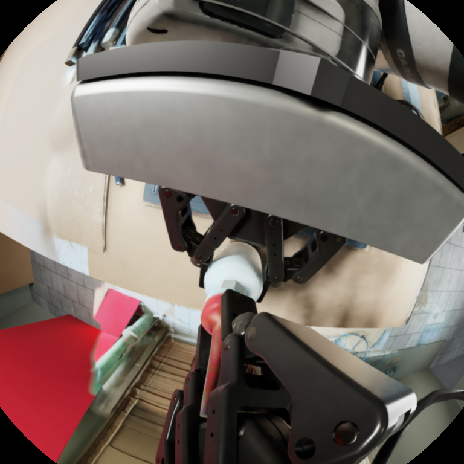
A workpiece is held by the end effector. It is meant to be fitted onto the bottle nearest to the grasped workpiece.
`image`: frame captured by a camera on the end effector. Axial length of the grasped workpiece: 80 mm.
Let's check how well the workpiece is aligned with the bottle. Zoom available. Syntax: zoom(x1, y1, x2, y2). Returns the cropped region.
zoom(120, 260, 300, 440)
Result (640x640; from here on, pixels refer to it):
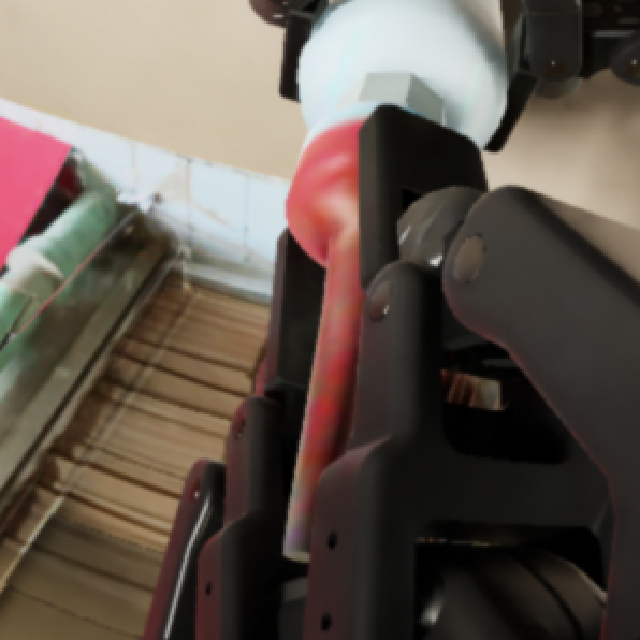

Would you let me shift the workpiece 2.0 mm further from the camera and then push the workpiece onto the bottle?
No. Tilt the workpiece's rear end 8° nearer to the camera, pivoting on its leading end. Then make that move, and guide it straight on.
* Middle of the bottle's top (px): (385, 152)
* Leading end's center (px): (378, 165)
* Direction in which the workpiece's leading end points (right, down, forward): [0.09, -0.30, 0.95]
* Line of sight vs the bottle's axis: 30°
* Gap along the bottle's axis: 8.8 mm
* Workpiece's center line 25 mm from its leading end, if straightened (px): (360, 238)
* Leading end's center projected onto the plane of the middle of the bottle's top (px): (383, 143)
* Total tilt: 8°
